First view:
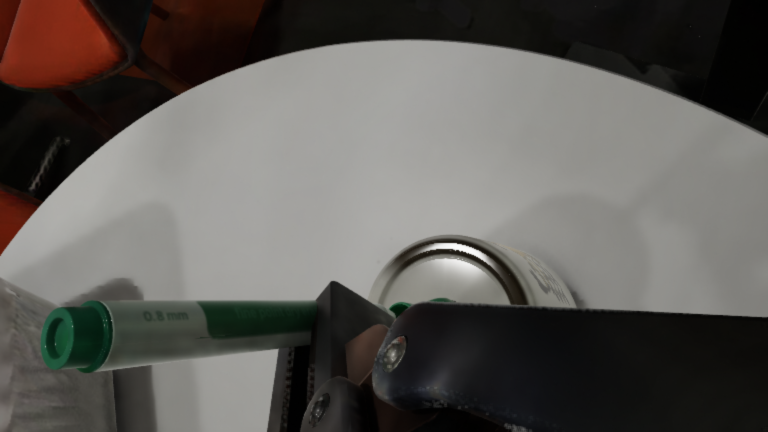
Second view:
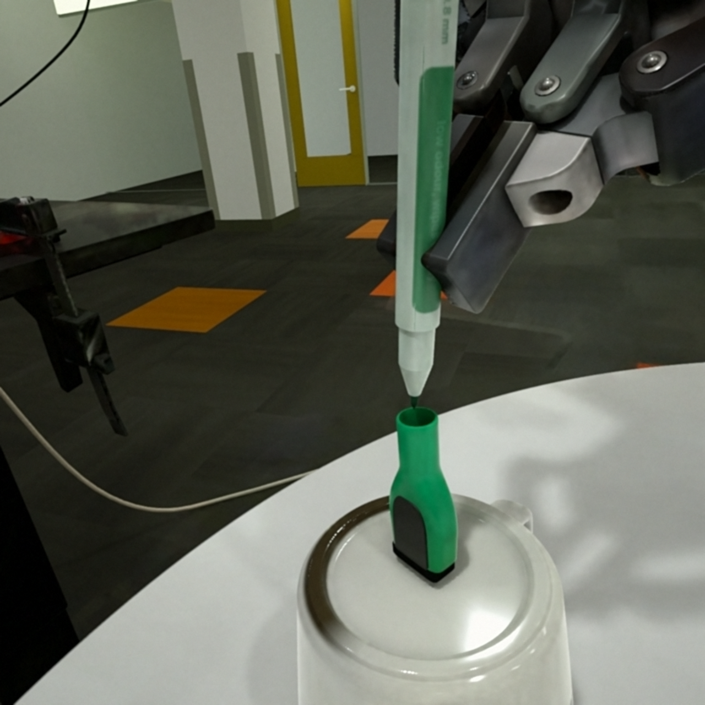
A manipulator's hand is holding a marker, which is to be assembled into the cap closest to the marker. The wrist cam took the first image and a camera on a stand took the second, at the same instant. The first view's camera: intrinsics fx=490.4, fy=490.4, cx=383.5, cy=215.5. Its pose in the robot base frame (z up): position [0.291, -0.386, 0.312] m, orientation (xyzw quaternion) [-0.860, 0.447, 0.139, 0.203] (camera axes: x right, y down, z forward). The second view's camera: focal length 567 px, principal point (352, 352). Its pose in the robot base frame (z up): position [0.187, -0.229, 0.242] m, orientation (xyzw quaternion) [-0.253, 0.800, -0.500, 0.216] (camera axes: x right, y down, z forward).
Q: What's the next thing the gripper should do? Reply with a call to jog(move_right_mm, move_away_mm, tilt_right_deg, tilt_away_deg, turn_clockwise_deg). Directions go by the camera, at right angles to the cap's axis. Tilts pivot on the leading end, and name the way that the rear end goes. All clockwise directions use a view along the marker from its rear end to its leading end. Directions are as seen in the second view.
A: jog(0.7, -0.5, -4, 5, 0)
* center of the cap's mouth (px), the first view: (400, 319)
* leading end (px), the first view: (399, 316)
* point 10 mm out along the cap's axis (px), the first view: (386, 317)
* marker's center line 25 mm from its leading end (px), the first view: (355, 319)
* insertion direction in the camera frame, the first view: [0.42, 0.22, 0.88]
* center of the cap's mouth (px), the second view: (417, 417)
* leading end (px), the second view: (413, 409)
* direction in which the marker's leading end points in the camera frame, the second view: [0.02, 0.87, 0.49]
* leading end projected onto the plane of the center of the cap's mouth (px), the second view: (414, 416)
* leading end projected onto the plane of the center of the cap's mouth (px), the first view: (401, 316)

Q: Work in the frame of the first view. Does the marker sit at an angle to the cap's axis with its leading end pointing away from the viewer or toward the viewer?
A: toward

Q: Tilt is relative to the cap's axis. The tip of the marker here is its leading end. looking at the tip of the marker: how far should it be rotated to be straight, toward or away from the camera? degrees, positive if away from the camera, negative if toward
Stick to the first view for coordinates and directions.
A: +4.8°
